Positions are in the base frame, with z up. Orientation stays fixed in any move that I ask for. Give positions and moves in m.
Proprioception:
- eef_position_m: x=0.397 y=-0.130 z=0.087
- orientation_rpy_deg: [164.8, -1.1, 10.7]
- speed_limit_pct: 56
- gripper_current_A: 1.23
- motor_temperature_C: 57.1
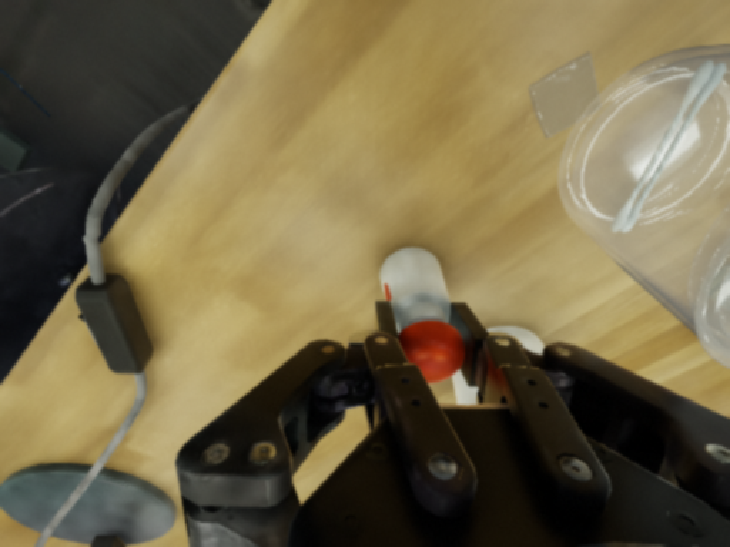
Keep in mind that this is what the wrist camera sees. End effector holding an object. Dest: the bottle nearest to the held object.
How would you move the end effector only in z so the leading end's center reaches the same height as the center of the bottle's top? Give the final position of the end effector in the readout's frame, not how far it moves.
x=0.397 y=-0.130 z=0.077
